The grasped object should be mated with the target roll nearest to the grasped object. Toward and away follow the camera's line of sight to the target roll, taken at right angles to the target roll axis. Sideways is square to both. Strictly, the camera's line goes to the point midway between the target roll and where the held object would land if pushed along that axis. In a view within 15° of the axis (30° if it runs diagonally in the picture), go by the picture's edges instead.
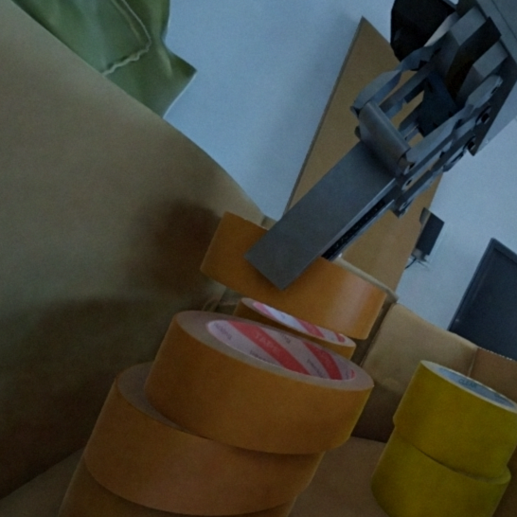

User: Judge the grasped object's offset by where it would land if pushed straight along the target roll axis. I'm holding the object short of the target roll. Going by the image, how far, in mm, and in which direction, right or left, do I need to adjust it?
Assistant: 7.7 mm, right
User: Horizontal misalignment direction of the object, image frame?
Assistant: left
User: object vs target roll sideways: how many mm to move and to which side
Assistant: 7.7 mm, right
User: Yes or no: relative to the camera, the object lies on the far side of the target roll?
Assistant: Yes
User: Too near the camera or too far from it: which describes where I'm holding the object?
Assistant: Too far from it.
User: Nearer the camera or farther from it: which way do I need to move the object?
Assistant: Nearer the camera.
